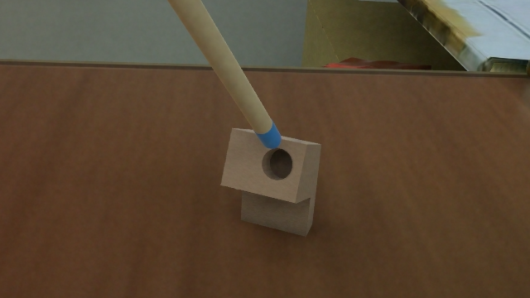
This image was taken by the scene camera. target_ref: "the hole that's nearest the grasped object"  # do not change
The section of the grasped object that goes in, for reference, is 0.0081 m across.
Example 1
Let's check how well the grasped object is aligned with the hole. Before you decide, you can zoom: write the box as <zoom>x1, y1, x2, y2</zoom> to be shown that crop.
<zoom>200, 60, 350, 210</zoom>
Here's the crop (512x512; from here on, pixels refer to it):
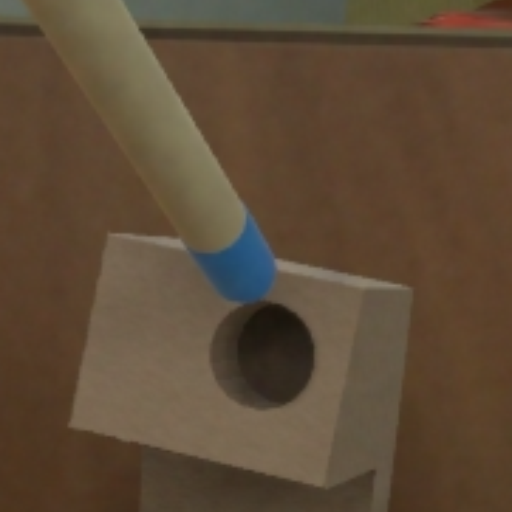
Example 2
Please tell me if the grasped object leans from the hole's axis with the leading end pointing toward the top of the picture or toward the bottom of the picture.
down
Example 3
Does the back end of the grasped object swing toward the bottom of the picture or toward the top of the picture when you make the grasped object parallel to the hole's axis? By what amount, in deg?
down, 26 deg
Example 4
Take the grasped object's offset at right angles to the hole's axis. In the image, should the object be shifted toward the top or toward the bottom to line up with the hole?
Toward the bottom
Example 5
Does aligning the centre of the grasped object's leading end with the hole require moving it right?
no
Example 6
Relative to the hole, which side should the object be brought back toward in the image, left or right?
Left
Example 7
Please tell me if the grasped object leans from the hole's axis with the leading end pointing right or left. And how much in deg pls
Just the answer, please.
right, 2 deg
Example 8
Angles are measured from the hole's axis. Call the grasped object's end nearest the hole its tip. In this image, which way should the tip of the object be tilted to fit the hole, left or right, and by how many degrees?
Left, 2 degrees
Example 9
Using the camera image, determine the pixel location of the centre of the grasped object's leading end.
[249, 280]
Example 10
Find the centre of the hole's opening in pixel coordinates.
[262, 355]
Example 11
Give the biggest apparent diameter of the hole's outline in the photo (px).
110 px
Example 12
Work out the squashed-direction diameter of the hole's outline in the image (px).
104 px
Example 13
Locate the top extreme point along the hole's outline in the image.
[262, 300]
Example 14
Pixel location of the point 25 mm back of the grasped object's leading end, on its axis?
[183, 175]
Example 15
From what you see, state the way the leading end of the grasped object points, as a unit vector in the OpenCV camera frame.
[0.29, 0.43, 0.85]
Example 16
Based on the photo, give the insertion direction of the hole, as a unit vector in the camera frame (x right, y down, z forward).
[0.28, -0.01, 0.96]
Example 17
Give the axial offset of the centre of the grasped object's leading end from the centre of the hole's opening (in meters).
0.0138 m
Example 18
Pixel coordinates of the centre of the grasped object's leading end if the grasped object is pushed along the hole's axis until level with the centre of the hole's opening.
[278, 281]
